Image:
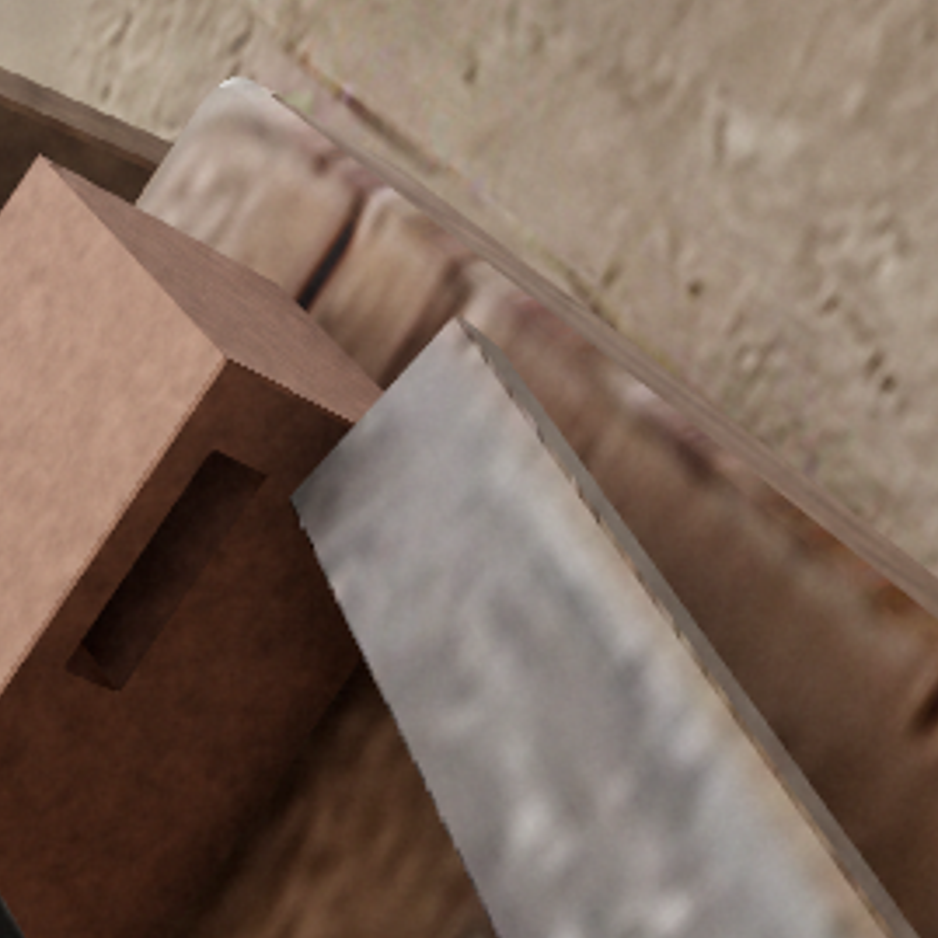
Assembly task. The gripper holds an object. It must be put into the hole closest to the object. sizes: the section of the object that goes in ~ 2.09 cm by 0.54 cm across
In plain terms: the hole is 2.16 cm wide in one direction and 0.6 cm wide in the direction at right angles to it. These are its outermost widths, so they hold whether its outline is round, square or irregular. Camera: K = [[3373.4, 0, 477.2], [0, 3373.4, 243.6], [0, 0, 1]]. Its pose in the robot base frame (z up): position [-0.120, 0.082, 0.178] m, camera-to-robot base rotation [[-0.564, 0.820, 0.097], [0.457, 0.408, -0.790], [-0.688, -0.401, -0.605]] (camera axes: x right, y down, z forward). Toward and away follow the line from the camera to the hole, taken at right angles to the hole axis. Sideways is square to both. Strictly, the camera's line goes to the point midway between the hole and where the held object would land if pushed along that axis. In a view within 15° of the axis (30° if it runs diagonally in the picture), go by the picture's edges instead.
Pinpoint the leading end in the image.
[393, 414]
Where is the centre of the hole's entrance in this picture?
[165, 572]
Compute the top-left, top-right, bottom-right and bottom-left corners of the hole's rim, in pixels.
[212, 447], [267, 475], [118, 693], [61, 669]
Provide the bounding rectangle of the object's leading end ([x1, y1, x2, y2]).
[295, 314, 495, 512]
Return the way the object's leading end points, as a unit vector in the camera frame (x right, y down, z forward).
[-0.29, -0.43, 0.85]
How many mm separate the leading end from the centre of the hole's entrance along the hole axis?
3 mm
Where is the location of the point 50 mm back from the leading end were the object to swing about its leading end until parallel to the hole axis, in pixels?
[715, 742]
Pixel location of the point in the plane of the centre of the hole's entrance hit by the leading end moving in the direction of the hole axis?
[379, 399]
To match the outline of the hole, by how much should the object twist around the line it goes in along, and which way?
Anticlockwise, 8°.
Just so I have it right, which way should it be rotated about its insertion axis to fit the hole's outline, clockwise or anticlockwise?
Anticlockwise
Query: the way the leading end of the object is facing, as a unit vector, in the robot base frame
[-0.11, -0.98, -0.14]
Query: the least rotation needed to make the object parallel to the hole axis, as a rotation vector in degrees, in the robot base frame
[-8, 0, 6]
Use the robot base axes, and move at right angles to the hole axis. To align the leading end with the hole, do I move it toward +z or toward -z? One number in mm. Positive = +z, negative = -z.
+8
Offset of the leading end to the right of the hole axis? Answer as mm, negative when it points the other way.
+22
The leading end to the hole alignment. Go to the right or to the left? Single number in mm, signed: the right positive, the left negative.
-22
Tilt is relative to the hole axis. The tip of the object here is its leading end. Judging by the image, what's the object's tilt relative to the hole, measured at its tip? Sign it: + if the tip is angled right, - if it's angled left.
8°
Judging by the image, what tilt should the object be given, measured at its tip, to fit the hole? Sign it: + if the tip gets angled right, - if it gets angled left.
-8°
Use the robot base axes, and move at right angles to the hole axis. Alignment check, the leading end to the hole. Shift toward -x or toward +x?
+x
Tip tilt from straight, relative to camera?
6° away from the camera.
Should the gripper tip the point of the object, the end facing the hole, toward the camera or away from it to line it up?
Toward the camera
